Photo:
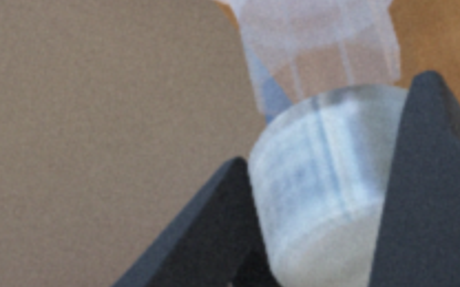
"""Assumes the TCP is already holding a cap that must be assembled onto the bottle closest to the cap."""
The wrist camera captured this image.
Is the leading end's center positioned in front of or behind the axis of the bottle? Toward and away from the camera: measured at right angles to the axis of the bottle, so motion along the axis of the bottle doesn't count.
Behind

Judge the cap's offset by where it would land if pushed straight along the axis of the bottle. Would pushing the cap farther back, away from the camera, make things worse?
Yes

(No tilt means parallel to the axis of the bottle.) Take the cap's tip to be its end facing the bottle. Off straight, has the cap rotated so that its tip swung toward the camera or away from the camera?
Away from the camera

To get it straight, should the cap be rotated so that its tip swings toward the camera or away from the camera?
Toward the camera

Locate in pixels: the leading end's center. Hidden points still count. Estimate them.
(344, 137)

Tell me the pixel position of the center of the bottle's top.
(328, 81)

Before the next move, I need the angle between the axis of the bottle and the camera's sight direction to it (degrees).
62°

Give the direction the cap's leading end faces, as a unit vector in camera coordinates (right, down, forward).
[-0.23, -0.70, 0.67]

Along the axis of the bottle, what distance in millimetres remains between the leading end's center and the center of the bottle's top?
9 mm

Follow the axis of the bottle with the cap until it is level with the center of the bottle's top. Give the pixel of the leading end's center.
(330, 86)
